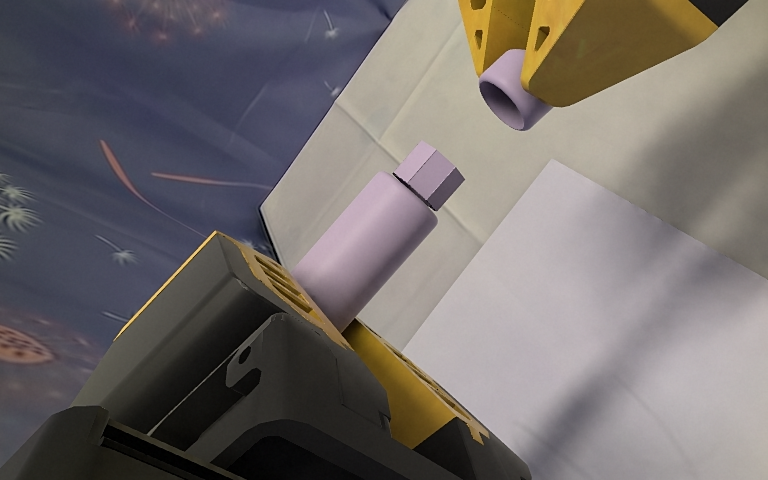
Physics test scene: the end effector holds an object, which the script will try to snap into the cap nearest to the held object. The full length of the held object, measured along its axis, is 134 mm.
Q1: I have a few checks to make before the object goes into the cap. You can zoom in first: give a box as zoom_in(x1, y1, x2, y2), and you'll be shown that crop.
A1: zoom_in(150, 0, 590, 440)
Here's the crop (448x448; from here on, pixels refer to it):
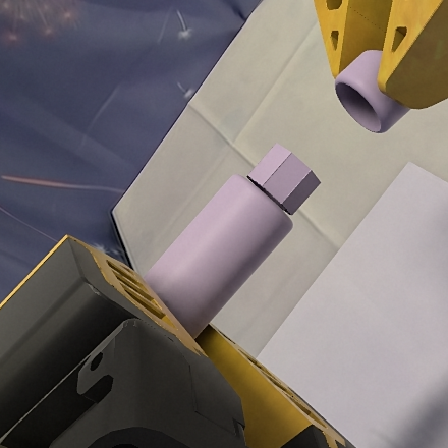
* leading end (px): (297,163)
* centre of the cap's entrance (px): (358,107)
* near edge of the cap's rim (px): (366,99)
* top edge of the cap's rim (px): (336,84)
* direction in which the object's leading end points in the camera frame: [0.66, -0.75, -0.04]
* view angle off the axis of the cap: 71°
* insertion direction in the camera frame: [0.74, -0.68, -0.01]
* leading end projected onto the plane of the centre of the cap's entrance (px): (369,96)
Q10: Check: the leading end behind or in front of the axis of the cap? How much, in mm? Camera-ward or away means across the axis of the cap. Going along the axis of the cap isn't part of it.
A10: in front, 12.2 mm
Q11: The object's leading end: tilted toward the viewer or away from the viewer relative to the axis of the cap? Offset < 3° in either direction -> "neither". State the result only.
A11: neither
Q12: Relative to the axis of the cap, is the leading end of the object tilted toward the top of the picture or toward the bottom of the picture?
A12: up
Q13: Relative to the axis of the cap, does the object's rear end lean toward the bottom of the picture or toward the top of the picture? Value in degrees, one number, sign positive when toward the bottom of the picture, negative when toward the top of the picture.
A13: 6
